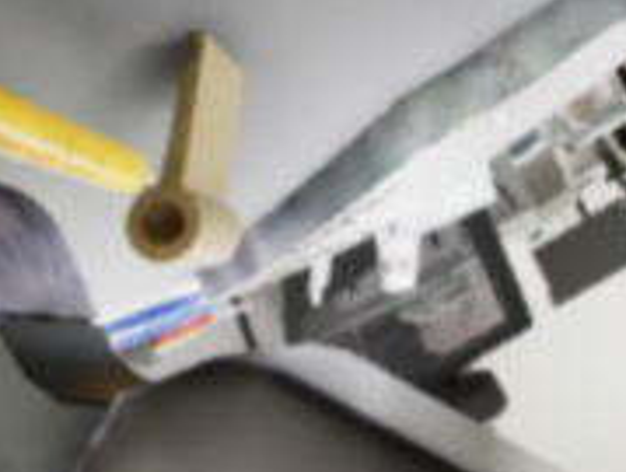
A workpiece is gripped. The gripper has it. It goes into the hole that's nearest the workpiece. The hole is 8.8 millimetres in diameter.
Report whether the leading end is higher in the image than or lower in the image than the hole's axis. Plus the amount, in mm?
7.2 mm higher
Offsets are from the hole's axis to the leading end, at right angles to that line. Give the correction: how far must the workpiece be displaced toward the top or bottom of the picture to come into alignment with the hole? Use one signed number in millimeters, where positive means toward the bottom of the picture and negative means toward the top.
+7.2 mm
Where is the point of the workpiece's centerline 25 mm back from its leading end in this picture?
(103, 161)
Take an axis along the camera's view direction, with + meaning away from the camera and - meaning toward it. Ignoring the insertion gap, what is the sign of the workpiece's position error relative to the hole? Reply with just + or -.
+
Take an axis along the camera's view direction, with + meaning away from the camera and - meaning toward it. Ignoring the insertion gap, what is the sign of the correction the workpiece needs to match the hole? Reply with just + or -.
-
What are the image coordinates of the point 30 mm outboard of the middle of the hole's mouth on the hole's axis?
(113, 212)
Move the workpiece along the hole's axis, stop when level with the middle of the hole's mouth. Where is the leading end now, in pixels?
(158, 182)
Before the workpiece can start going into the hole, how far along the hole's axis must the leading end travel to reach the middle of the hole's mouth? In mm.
8.3 mm
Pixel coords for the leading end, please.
(146, 178)
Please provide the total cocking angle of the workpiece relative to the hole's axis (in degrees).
1
